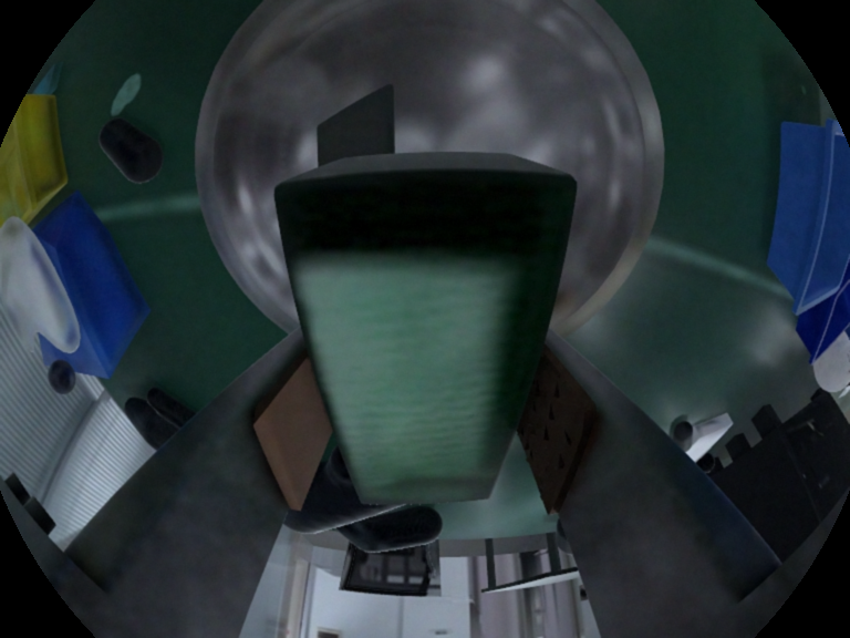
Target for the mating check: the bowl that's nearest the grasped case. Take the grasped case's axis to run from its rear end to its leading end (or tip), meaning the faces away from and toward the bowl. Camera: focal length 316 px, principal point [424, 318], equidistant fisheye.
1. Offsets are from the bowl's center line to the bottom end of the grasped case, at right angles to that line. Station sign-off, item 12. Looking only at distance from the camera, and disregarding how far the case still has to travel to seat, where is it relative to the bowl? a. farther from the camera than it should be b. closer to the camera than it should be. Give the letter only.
a

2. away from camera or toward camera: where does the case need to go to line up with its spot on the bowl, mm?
toward camera, 32.7 mm

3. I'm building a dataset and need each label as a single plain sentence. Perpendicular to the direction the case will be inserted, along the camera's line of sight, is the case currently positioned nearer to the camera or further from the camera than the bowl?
It is positioned further from the camera.

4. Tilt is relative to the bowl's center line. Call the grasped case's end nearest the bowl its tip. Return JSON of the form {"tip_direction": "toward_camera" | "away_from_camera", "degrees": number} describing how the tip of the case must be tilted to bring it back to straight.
{"tip_direction": "toward_camera", "degrees": 4}
